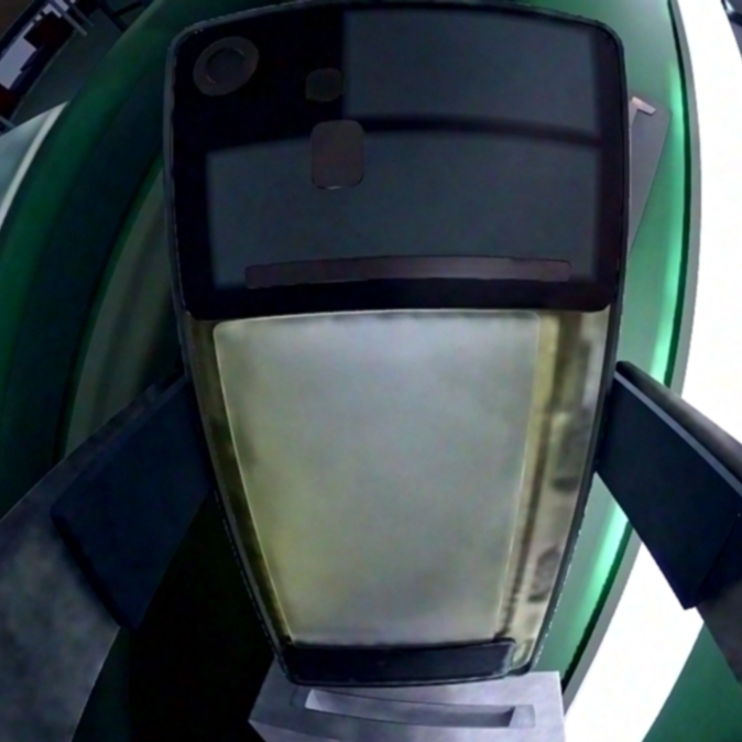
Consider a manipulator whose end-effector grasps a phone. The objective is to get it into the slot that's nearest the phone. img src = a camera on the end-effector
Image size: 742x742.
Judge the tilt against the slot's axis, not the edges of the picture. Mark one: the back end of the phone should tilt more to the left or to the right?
left

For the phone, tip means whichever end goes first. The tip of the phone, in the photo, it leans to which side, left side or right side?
left

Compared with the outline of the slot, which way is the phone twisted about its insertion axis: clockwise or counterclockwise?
It's twisted counterclockwise.

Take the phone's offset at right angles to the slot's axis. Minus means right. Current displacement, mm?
-2 mm
